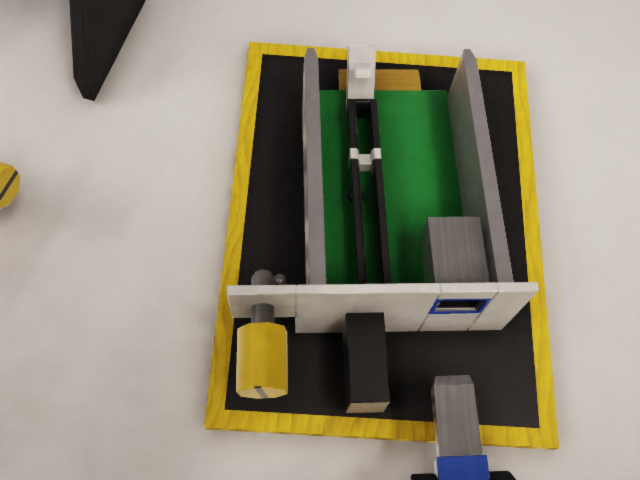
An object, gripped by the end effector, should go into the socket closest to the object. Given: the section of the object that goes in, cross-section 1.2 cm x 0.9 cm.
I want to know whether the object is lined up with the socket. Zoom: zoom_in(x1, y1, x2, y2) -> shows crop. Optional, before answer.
zoom_in(290, 190, 580, 480)
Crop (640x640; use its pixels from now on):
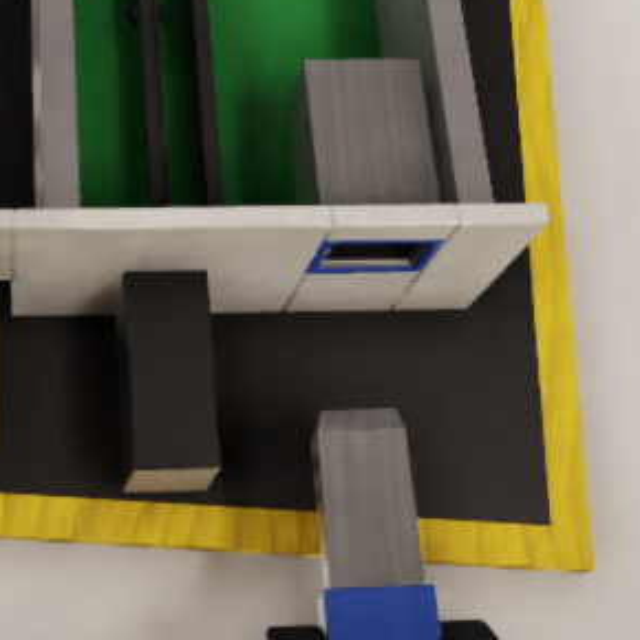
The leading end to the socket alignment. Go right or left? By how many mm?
Right, 5.1 mm
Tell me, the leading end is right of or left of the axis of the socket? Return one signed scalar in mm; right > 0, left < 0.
-5.1
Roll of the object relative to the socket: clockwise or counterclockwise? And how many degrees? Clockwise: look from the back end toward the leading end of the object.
Counterclockwise, 8°
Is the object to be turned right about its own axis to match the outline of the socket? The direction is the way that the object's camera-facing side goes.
Yes
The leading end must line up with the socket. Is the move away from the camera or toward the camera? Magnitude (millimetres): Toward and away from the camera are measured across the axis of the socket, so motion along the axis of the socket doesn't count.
Toward, 2.3 mm
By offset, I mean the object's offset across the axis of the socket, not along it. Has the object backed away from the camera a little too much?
Yes
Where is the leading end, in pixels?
[354, 415]
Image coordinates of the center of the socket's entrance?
[373, 257]
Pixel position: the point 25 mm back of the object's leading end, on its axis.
[375, 607]
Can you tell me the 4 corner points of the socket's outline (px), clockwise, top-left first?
[334, 245], [431, 244], [411, 269], [318, 270]
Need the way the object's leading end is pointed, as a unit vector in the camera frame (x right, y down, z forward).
[-0.02, -0.91, 0.42]
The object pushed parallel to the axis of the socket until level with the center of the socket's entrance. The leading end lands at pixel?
[337, 266]
